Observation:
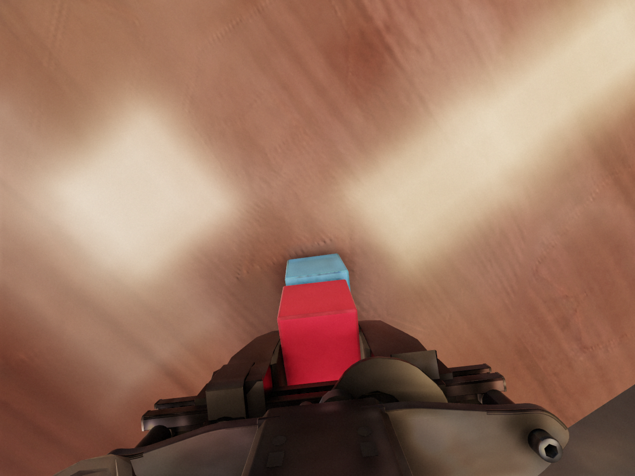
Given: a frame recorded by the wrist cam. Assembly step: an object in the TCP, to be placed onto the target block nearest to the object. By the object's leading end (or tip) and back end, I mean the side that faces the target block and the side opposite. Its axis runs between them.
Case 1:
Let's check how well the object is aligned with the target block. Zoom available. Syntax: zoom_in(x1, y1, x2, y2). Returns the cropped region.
zoom_in(200, 200, 460, 460)
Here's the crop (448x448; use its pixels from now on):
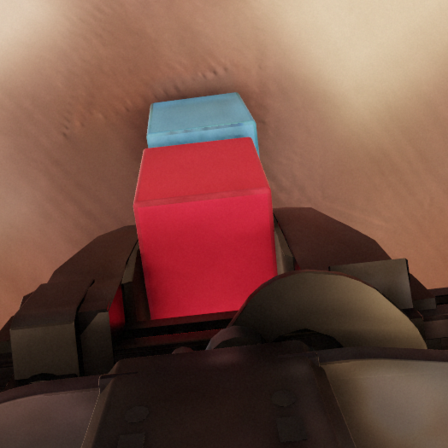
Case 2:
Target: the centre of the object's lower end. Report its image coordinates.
[209, 245]
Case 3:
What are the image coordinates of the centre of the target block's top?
[214, 229]
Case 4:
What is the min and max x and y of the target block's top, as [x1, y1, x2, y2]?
[144, 118, 277, 330]
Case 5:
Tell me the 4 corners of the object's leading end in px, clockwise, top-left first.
[142, 148], [252, 135], [270, 332], [171, 344]
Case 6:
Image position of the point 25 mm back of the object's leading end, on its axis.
[214, 309]
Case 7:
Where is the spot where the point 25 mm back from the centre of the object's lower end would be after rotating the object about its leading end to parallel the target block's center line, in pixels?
[218, 308]
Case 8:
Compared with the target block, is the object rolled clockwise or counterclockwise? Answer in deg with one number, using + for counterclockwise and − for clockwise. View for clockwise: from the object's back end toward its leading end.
-1.1
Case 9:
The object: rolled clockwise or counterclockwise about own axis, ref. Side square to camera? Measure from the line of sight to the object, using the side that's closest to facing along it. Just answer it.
counterclockwise
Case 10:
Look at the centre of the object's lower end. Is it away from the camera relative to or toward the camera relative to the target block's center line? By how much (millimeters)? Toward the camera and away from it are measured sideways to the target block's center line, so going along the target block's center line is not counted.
away, 3.5 mm
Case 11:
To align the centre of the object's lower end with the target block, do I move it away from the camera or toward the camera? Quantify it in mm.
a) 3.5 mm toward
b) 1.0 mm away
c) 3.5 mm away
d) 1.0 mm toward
a
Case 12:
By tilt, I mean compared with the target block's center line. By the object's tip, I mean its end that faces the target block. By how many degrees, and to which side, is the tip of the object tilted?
2.0° to the right
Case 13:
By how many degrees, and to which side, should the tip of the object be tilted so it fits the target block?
2.0° to the left
